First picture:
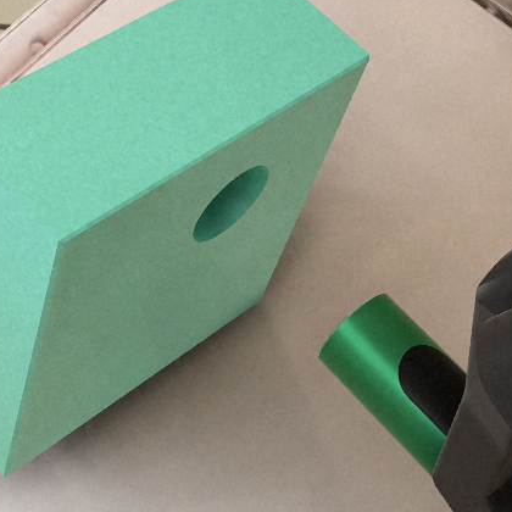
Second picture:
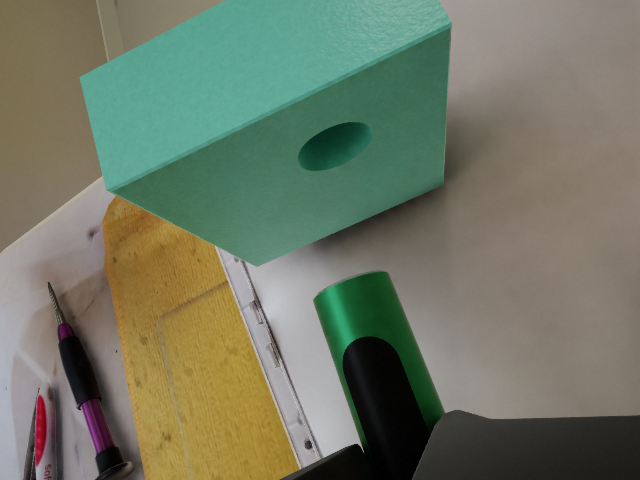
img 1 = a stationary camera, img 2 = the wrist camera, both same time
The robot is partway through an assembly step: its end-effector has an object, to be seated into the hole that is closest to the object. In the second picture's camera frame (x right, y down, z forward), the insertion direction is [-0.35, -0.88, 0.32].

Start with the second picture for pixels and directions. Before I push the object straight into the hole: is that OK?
No. Move the object 9 mm right and 10 mm to the far side. Then slide it straight in.
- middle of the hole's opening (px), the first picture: (231, 204)
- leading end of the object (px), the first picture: (350, 324)
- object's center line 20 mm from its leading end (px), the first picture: (435, 410)
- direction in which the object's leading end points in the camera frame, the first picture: [-0.63, -0.66, 0.40]
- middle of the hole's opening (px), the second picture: (335, 147)
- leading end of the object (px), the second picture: (349, 284)
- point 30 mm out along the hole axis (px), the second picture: (383, 259)
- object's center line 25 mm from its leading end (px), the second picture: (397, 412)
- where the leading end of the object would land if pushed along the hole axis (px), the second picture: (292, 142)
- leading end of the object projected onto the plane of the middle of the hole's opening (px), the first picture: (213, 189)
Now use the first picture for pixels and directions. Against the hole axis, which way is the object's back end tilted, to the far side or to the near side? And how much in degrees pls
near side, 1°
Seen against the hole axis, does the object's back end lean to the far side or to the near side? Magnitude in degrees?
near side, 1°
